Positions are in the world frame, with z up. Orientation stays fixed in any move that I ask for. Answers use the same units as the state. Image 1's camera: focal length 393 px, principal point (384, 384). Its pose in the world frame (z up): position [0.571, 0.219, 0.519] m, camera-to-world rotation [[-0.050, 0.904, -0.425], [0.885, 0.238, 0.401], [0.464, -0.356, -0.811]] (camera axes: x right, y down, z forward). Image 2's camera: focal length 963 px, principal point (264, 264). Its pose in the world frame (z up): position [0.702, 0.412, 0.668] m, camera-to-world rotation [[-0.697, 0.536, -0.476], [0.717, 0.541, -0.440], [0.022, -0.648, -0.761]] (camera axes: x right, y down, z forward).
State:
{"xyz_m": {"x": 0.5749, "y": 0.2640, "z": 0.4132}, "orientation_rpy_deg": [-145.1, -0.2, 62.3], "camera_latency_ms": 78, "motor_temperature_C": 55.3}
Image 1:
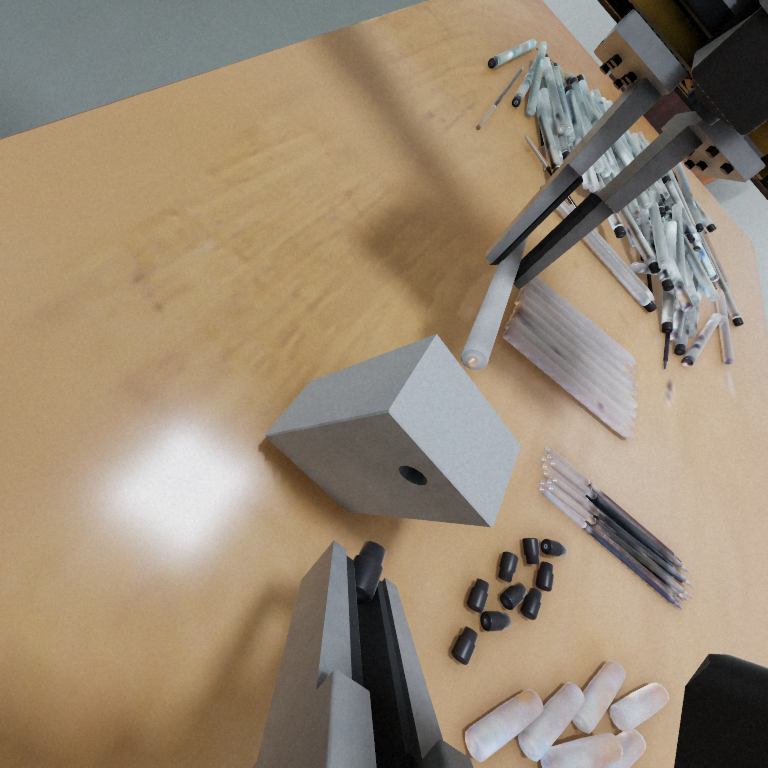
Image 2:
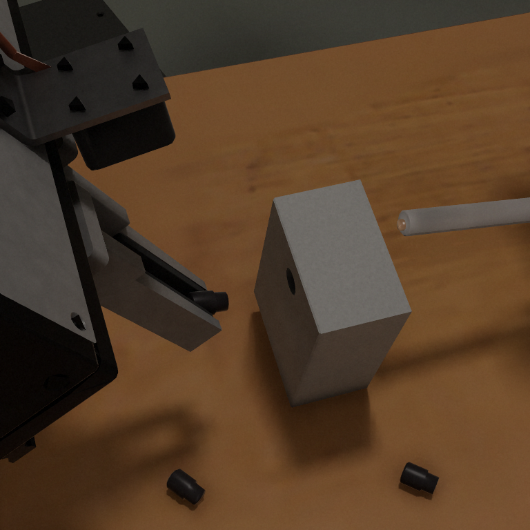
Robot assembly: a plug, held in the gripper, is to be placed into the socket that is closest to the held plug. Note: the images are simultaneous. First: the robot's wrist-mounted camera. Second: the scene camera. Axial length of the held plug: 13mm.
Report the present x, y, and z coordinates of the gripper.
{"x": 0.5749, "y": 0.2640, "z": 0.4132}
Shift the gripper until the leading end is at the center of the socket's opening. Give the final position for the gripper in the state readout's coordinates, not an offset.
{"x": 0.5543, "y": 0.2743, "z": 0.4149}
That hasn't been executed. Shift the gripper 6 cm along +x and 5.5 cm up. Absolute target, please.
{"x": 0.6349, "y": 0.2640, "z": 0.4682}
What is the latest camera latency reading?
78 ms
